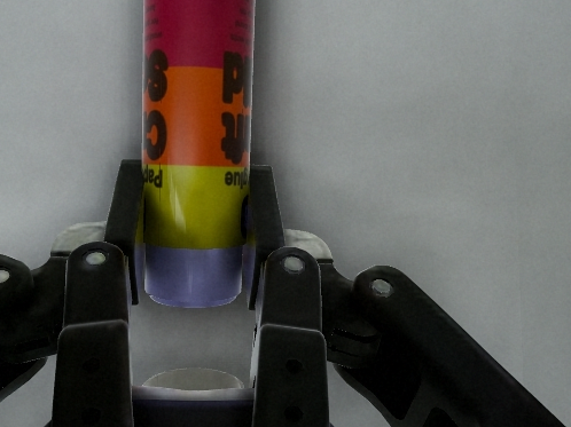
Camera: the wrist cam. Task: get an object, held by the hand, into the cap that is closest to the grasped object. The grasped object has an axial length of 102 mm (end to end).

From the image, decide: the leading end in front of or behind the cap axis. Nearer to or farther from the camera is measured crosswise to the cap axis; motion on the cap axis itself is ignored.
Behind

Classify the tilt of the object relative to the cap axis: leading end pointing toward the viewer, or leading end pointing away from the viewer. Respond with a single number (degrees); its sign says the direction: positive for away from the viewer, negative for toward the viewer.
0
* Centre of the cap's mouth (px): (192, 386)
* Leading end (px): (193, 296)
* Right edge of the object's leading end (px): (236, 297)
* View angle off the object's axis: 75°
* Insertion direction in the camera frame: [-0.02, 0.99, 0.11]
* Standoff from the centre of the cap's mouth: 25.6 mm
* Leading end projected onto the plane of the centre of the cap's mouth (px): (192, 384)
